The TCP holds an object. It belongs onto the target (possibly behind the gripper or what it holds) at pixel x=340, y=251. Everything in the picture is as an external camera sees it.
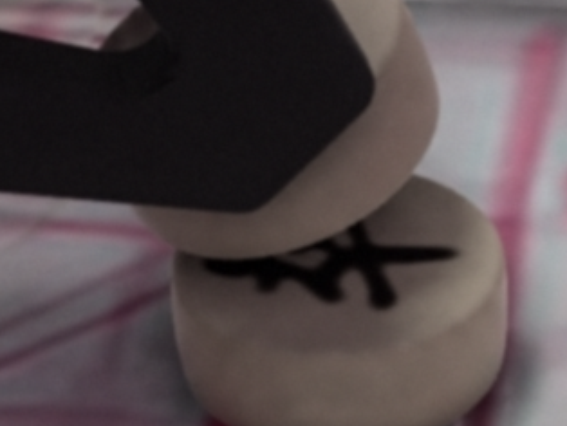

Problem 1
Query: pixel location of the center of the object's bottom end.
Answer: [287, 145]
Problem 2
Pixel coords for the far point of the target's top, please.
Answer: [332, 159]
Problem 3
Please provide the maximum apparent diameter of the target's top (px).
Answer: 334 px
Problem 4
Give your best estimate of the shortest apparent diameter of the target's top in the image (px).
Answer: 195 px
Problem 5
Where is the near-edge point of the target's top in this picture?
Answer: [348, 356]
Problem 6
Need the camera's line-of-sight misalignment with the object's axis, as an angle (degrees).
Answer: 52.4°
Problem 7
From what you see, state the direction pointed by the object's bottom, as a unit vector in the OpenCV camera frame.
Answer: [0.18, 0.65, 0.74]
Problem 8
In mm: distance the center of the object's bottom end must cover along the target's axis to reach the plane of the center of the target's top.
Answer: 5 mm
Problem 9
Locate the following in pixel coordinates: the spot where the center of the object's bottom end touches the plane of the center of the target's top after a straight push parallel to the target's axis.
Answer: [291, 194]
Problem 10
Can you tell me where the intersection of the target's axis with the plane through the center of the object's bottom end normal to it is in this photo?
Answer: [337, 202]
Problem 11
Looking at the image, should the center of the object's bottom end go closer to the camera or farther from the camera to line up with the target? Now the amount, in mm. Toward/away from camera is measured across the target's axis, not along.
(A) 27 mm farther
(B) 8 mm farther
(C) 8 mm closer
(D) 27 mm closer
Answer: C
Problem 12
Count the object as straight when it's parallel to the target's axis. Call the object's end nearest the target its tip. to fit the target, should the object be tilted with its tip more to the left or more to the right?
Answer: left
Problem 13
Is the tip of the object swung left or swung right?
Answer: It's swung right.
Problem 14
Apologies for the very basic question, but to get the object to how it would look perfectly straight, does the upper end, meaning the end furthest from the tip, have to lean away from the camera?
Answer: Yes
